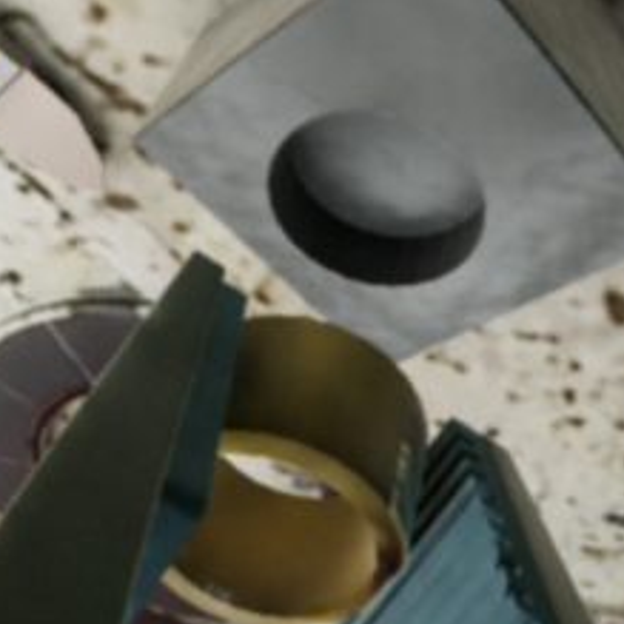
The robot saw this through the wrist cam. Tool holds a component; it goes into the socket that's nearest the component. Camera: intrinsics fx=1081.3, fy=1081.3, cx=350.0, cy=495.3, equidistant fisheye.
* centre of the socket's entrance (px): (375, 202)
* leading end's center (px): (300, 422)
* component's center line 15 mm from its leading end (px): (266, 526)
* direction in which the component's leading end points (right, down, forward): [0.17, -0.68, 0.71]
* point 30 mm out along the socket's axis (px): (321, 374)
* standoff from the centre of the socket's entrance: 36.6 mm
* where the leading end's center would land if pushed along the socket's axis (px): (370, 203)

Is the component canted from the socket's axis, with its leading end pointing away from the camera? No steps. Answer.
yes

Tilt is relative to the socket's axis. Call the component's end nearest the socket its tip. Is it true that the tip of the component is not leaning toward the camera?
Yes

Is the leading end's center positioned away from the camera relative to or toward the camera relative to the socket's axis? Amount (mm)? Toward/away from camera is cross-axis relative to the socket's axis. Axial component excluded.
away, 0.3 mm

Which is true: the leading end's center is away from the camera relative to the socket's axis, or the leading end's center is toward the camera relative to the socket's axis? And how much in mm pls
away, 0.3 mm
